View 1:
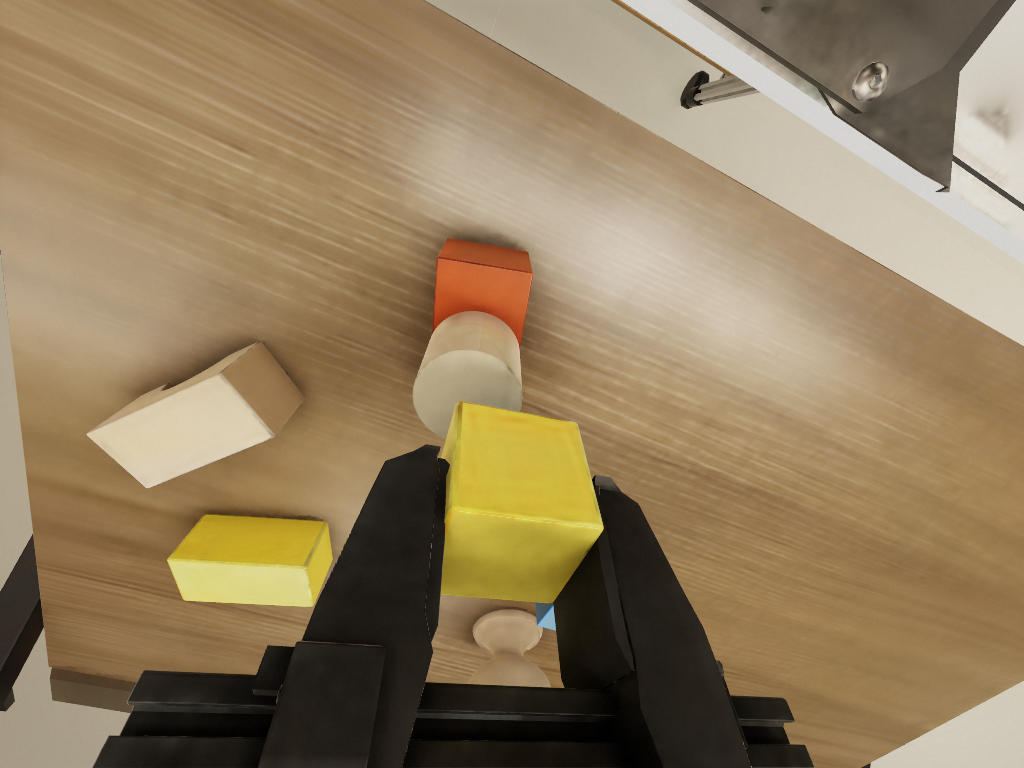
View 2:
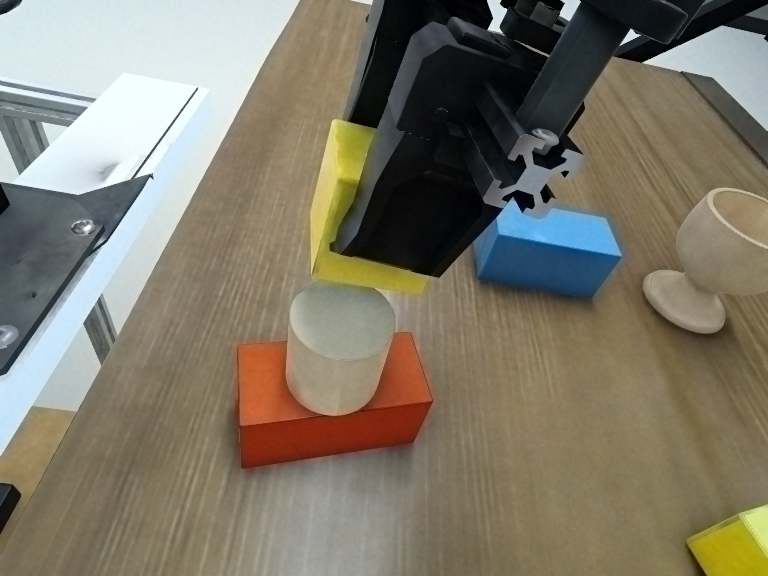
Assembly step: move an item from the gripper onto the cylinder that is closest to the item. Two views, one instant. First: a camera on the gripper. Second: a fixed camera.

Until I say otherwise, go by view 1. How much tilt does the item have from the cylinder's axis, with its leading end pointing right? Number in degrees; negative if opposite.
-3
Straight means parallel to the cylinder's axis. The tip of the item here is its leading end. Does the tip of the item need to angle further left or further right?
Further right
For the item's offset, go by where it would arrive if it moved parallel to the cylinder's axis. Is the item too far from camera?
Yes
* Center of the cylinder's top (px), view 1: (467, 400)
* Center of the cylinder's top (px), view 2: (343, 315)
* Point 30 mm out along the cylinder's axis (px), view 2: (358, 234)
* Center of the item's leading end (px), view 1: (502, 453)
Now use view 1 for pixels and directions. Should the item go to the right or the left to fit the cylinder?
It should go to the left.
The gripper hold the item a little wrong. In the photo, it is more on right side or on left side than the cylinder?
Right side
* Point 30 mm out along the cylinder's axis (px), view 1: (457, 475)
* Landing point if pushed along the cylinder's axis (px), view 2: (355, 287)
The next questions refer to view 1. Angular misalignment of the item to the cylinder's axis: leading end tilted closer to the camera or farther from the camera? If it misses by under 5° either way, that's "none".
Closer
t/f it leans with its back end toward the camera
false
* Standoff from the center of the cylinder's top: 14.3 mm
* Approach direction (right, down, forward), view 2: [-0.18, 0.67, 0.72]
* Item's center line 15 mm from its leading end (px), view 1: (505, 503)
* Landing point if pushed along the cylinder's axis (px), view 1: (502, 421)
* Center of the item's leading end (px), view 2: (363, 251)
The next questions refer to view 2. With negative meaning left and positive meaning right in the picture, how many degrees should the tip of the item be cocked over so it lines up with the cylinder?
6°
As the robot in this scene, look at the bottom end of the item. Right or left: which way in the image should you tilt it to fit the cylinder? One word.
right
